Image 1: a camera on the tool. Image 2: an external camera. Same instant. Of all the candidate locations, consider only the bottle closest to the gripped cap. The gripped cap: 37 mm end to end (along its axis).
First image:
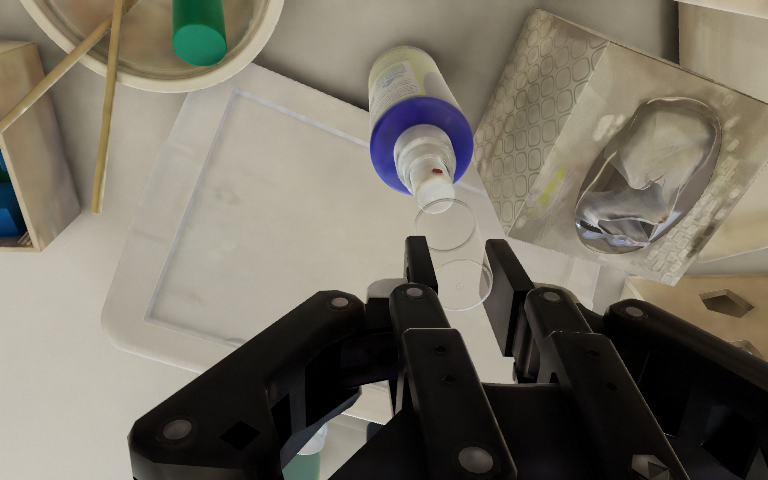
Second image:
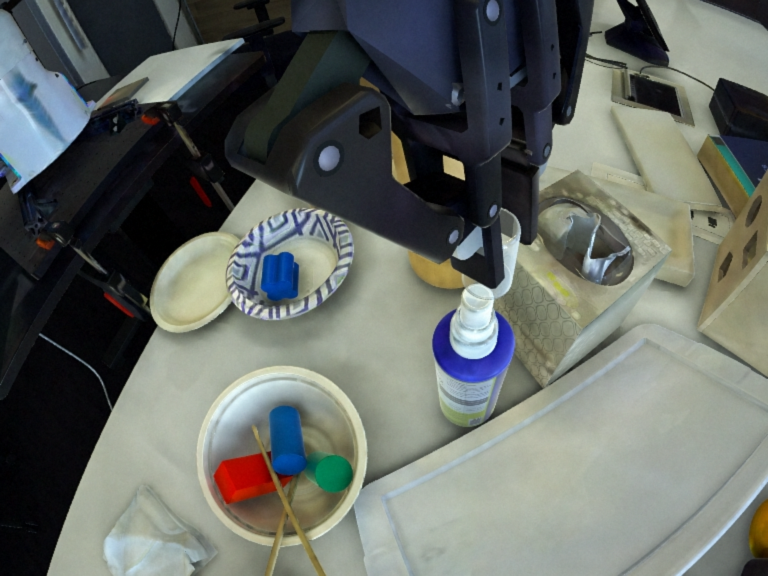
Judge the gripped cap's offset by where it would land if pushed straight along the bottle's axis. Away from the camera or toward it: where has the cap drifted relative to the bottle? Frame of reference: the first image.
Away from it
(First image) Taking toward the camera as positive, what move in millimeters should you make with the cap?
4 mm
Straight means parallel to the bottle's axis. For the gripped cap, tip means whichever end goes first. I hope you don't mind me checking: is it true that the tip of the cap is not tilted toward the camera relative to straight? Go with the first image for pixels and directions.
No
